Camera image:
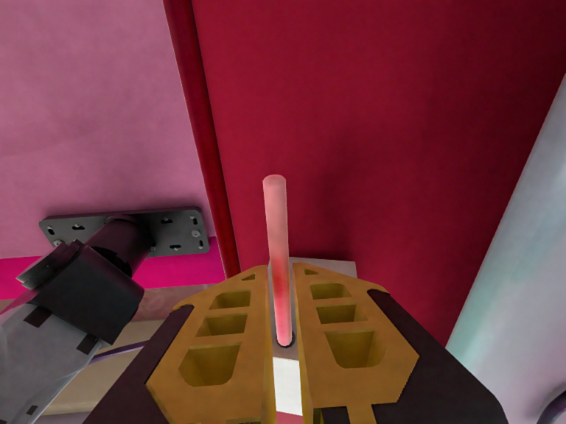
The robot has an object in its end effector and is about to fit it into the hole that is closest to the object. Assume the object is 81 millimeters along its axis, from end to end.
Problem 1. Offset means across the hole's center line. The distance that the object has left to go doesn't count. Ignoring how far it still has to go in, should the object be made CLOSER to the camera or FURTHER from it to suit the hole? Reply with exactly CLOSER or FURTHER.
FURTHER
